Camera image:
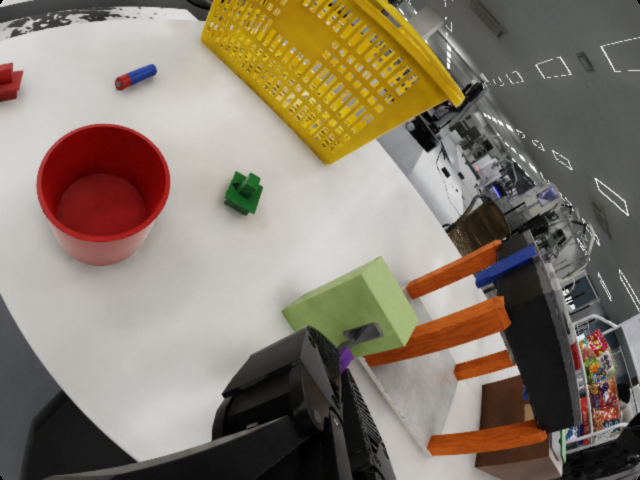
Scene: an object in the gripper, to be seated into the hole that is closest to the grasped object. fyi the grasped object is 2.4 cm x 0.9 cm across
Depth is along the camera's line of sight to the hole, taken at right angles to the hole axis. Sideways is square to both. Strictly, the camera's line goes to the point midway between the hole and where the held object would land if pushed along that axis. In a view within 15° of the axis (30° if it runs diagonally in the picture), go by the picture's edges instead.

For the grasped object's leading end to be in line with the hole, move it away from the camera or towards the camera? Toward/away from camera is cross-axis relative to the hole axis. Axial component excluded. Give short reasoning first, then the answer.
Leading end at (350, 340), hole at (362, 334)
Gap along the axis ≈ 2.3 mm
Pushed straight in, it lands at (352, 338)
Its miss has a component of 9.6 px away from the camera
Scale that way ≈ 1.07 px/mm
Offset = 9.6 / 1.07 = 9.0 mm
Answer: Towards

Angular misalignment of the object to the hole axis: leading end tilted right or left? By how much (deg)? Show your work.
Leading end at (350, 340)
10 mm back along its center line: (343, 348)
If it were straight, that would be at (342, 349)
The difference has a component of 0.0 px right
At about 1.59 px/mm, that's 0.0 / 1.59 = 0.0 mm
Its rear end leans asin(0.0 / 10) = 0° that way
Answer: 0°
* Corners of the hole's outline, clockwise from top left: (344, 332), (373, 323), (381, 336), (352, 343)
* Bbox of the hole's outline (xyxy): [344, 323, 381, 343]
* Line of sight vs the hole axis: 45°
